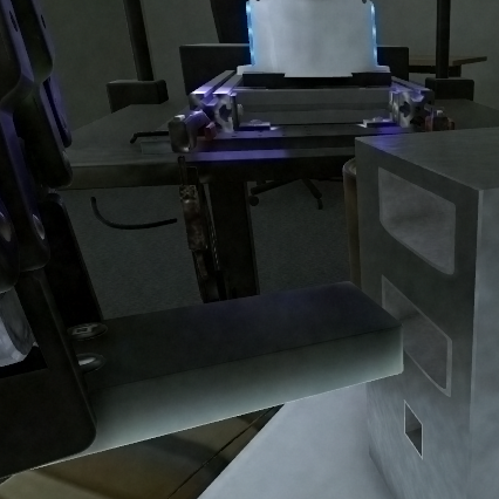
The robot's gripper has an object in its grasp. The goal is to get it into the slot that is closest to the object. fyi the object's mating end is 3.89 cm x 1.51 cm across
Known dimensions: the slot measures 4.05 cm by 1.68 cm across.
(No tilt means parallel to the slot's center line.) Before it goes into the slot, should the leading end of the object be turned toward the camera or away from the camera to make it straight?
toward

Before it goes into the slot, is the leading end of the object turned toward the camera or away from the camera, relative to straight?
away

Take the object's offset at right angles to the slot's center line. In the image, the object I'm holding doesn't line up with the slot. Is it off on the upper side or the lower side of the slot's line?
upper

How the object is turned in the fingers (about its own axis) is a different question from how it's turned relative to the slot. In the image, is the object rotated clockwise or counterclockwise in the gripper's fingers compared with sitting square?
counterclockwise

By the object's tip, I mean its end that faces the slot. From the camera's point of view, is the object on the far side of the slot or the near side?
The far side

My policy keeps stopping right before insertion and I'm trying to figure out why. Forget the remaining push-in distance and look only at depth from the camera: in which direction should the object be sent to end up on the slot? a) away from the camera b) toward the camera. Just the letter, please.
b

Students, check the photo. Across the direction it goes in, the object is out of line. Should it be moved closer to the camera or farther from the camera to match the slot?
Closer

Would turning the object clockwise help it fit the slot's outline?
Yes.
